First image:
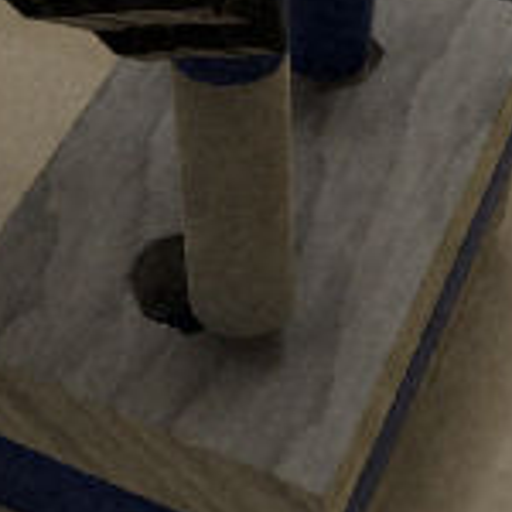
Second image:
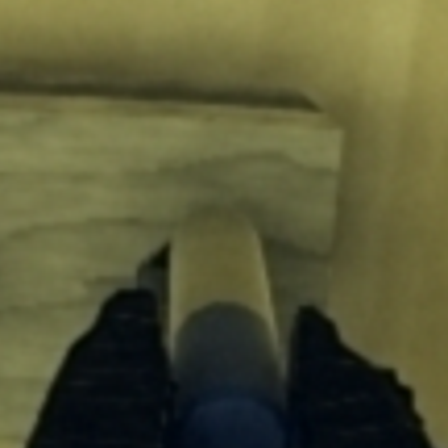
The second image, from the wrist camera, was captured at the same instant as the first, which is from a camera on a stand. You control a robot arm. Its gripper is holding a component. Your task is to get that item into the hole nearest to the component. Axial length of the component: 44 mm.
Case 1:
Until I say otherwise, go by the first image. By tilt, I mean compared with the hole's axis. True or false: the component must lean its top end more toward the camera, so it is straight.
True
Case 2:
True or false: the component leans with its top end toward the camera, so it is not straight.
False
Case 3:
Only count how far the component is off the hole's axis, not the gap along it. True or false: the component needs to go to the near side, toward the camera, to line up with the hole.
False
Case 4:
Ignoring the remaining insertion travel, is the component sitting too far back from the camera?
No.
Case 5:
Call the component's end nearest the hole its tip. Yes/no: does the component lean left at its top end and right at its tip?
yes
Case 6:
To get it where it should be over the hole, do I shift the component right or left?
left
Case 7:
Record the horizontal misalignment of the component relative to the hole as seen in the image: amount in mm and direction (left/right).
4.3 mm right
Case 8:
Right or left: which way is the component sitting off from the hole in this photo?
right
